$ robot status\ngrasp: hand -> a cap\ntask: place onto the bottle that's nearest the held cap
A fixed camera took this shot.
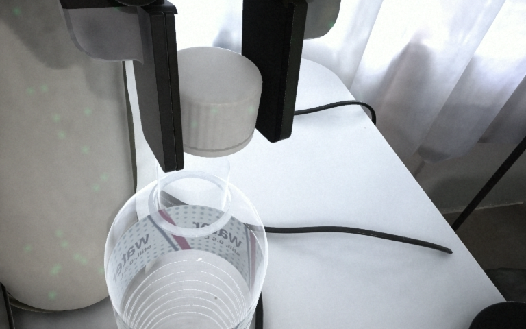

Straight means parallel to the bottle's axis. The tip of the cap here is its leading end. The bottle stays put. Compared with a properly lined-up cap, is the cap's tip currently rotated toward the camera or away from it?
The tip is rotated 4° away from the camera.
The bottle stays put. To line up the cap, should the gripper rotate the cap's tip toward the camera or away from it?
Rotate the tip 4° toward the camera.
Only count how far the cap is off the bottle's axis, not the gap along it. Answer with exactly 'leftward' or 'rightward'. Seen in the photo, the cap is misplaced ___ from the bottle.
rightward
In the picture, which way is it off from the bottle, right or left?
right
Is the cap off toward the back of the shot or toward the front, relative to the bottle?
Toward the back
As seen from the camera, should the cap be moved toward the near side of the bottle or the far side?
near
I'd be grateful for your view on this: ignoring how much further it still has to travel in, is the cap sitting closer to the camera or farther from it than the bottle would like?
farther
